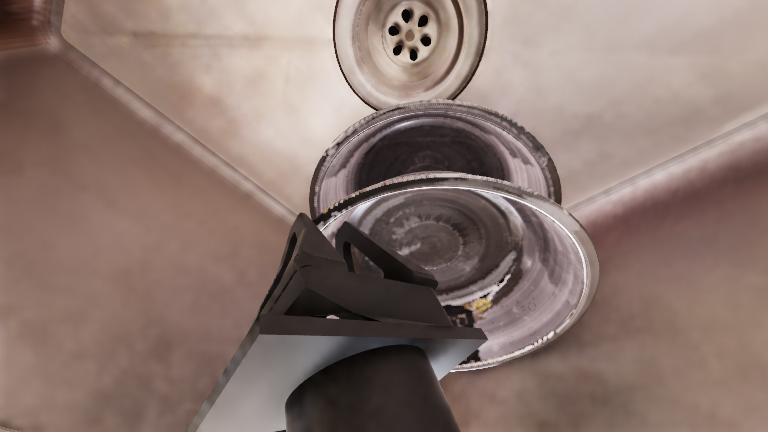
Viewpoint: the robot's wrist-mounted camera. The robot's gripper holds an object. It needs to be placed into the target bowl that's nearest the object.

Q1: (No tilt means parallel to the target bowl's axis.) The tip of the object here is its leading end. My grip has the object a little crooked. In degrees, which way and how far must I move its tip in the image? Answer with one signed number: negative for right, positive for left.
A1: -2°
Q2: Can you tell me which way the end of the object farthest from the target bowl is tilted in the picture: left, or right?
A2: Right
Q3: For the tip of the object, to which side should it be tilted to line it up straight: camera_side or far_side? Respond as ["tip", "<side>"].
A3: ["tip", "camera_side"]
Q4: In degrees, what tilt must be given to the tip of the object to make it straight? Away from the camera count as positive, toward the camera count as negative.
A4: -2°
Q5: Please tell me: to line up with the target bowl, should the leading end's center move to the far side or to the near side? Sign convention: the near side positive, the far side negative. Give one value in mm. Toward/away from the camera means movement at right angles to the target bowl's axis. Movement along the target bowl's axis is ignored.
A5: 19
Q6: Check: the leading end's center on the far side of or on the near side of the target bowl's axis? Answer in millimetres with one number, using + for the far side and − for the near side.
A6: 19
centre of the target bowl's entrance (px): [426, 225]
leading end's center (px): [429, 245]
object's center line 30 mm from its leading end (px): [430, 271]
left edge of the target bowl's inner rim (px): [320, 225]
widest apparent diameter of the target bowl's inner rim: 234 px
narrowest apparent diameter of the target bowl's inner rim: 180 px
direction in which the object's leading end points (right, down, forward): [0.08, -0.60, 0.80]
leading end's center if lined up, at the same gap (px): [426, 229]
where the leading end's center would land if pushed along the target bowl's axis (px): [429, 241]
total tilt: 3°
